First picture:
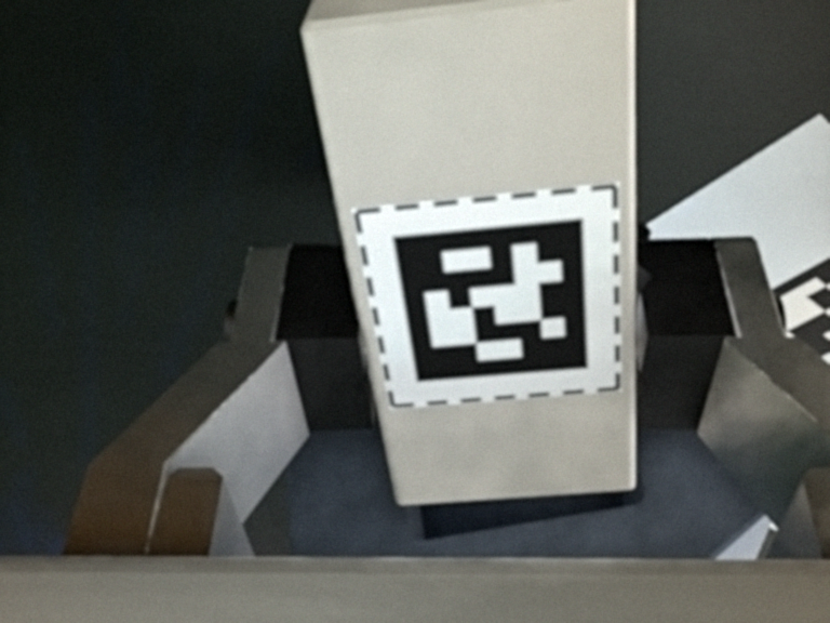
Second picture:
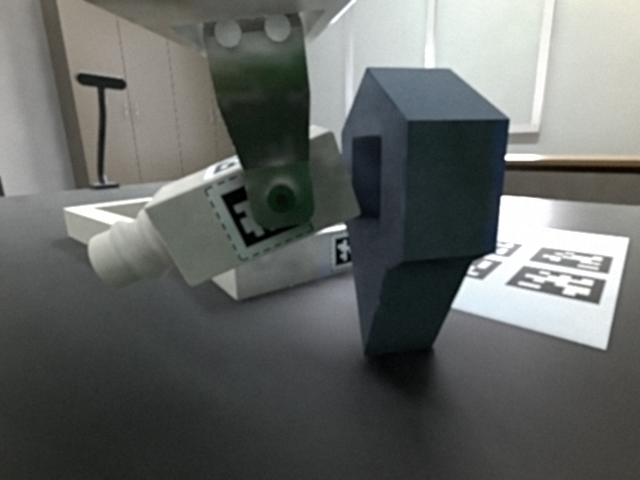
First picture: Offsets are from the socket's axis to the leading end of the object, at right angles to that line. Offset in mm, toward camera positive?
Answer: 6.3 mm
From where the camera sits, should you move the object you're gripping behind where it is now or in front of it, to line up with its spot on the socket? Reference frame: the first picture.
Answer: Behind
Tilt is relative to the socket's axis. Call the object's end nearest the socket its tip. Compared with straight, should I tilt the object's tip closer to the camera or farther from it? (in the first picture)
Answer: Farther from the camera.
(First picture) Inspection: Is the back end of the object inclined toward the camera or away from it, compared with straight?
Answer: The back end is inclined 20.3° away from the camera.
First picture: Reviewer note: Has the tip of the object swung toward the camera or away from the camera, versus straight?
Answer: The tip has swung 20.3° toward the camera.
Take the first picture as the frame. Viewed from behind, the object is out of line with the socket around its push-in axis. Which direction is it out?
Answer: Clockwise
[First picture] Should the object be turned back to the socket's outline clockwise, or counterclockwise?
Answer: counterclockwise
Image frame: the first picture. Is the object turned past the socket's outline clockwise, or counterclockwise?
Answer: clockwise
